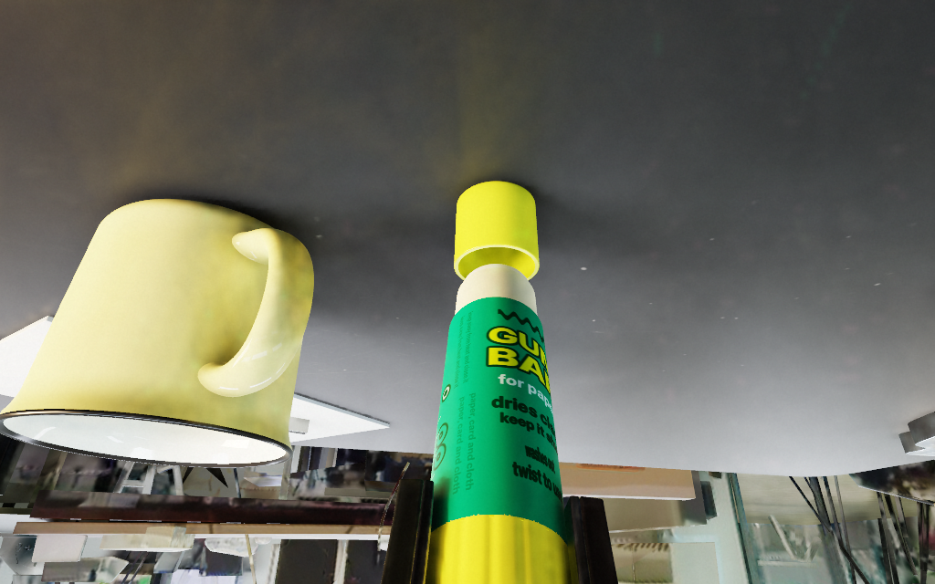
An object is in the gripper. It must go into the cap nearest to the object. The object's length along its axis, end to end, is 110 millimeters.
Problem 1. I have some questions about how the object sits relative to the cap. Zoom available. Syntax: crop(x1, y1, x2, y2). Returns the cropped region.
crop(330, 200, 690, 560)
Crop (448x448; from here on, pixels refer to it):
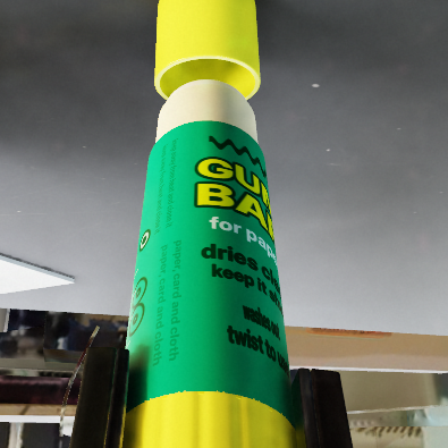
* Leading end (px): (206, 115)
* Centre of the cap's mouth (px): (207, 84)
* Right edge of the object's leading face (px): (250, 115)
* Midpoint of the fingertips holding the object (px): (205, 389)
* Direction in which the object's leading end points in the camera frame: [0.05, -0.57, 0.82]
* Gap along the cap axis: 9.8 mm
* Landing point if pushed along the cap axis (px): (206, 85)
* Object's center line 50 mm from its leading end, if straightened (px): (207, 294)
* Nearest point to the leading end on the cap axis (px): (207, 114)
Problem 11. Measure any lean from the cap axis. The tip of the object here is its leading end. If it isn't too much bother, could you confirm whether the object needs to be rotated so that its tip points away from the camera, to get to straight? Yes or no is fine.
No
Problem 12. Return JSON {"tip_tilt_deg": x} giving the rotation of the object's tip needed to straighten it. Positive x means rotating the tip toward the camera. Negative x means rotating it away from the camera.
{"tip_tilt_deg": 27.5}
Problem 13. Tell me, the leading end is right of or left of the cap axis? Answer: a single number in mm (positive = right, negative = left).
-0.2
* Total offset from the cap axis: 0.5 mm
